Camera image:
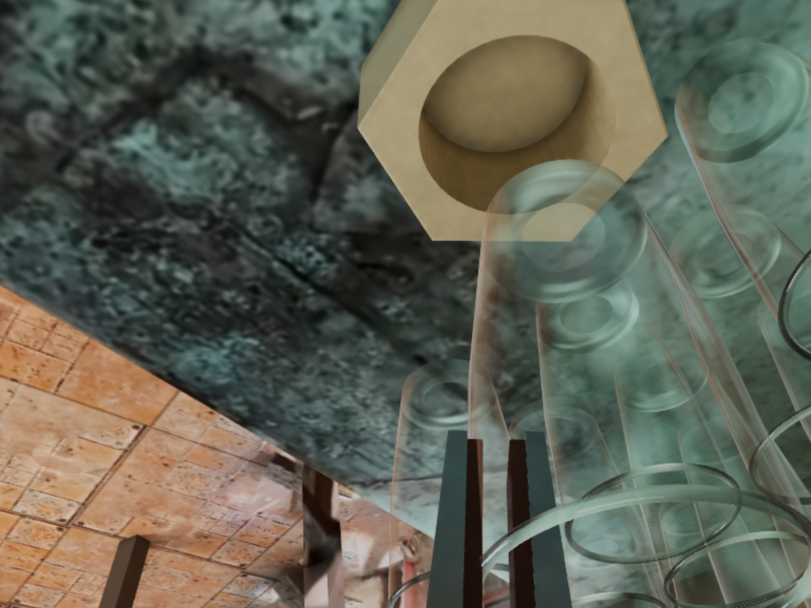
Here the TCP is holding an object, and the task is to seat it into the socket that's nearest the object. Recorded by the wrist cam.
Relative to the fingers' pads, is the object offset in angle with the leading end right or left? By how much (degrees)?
3° left

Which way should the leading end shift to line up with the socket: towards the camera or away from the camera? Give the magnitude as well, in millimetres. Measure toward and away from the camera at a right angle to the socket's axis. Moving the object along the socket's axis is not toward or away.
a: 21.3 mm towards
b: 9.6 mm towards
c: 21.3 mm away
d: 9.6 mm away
a

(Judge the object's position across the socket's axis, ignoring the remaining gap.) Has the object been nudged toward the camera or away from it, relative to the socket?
Away from it

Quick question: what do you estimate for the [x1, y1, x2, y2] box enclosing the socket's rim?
[418, 34, 615, 214]

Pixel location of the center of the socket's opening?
[517, 132]

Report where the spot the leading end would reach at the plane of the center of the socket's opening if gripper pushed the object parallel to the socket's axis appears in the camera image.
[546, 185]

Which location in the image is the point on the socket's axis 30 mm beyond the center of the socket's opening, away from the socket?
[534, 188]

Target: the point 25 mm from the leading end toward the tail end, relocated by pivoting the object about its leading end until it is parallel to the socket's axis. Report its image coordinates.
[578, 281]

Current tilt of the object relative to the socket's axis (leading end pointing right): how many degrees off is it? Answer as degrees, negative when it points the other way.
3

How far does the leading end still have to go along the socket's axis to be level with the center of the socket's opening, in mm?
21.9 mm

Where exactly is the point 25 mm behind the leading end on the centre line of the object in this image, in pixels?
[573, 282]

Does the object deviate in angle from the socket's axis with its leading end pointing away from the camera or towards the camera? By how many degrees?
1° away

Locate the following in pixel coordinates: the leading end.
[560, 226]

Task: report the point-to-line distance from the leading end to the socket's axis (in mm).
21.6
